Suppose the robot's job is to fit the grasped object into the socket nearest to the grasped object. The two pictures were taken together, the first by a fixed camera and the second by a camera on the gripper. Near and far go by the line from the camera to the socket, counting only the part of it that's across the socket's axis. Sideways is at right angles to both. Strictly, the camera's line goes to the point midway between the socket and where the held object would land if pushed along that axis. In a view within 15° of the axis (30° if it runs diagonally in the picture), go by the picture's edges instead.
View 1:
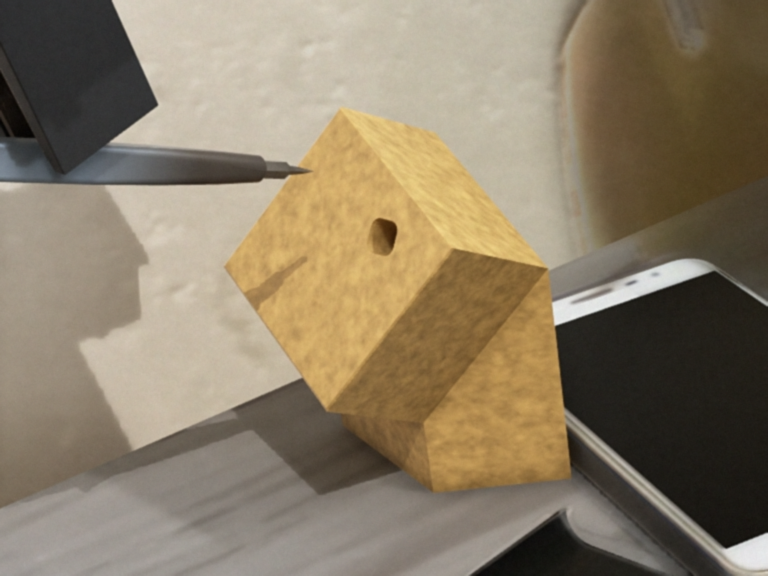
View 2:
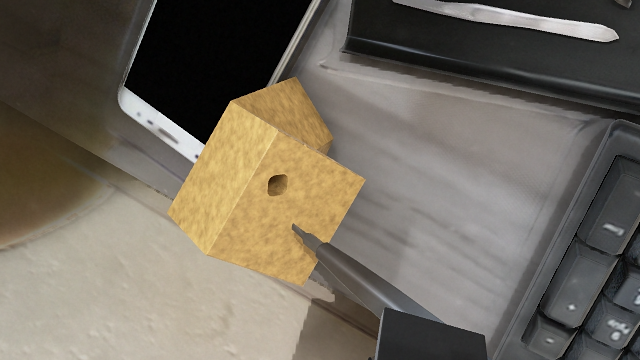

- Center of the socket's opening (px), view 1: (382,237)
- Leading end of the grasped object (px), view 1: (310,170)
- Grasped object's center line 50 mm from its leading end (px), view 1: (125,163)
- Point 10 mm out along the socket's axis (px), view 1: (354,231)
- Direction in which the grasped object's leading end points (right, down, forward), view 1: [0.76, 0.00, 0.64]
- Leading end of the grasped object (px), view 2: (292,226)
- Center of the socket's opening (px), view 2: (277,185)
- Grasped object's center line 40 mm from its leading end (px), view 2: (380,297)
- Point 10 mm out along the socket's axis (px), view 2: (292,195)
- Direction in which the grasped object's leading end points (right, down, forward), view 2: [-0.67, -0.47, 0.58]
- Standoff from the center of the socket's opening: 28 mm
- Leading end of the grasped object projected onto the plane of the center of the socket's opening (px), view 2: (250,192)
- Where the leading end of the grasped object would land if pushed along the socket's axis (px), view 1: (390,189)

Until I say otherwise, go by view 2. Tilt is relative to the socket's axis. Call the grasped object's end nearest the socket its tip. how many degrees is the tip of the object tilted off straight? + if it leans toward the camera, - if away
+12°

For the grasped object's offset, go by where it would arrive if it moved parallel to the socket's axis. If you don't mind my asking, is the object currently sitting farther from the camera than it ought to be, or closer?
closer
